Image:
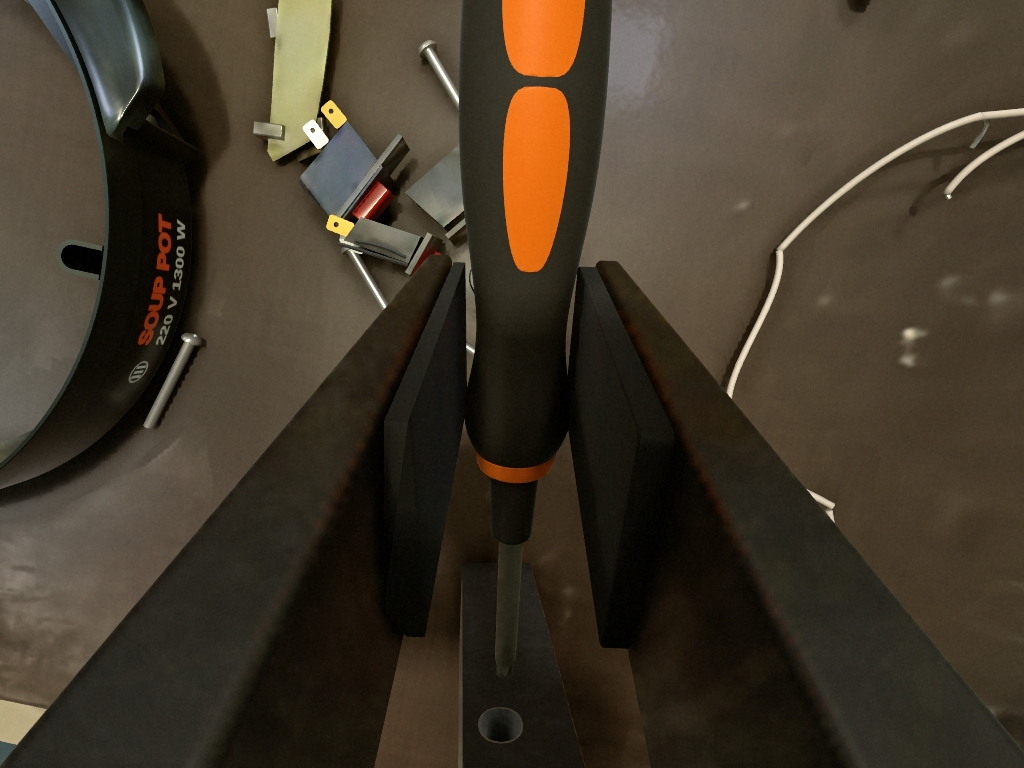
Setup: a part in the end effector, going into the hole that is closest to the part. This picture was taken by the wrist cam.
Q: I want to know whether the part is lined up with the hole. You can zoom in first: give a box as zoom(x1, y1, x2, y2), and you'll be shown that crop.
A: zoom(380, 528, 620, 768)
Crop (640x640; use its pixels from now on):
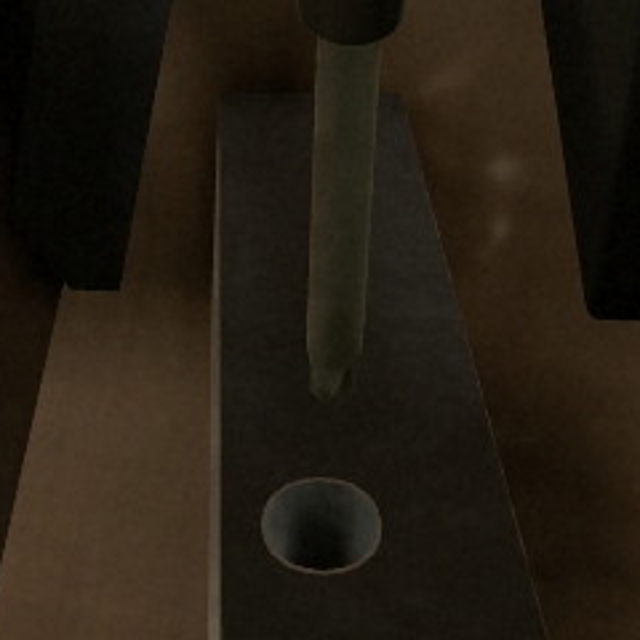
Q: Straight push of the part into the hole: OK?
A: Not yet. Swing the part's rear end 17° away from the viewer, pivoting on its leading end. Then slide it straight in.
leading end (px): [331, 405]
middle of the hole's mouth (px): [321, 523]
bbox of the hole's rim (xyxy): [265, 480, 377, 570]
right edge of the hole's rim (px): [377, 526]
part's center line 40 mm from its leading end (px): [347, 72]
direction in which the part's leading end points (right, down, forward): [-0.04, 0.91, 0.42]
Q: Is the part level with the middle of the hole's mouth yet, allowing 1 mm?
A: no
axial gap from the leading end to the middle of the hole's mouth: 12.3 mm
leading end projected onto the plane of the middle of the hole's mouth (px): [326, 525]
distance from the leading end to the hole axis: 0.4 mm
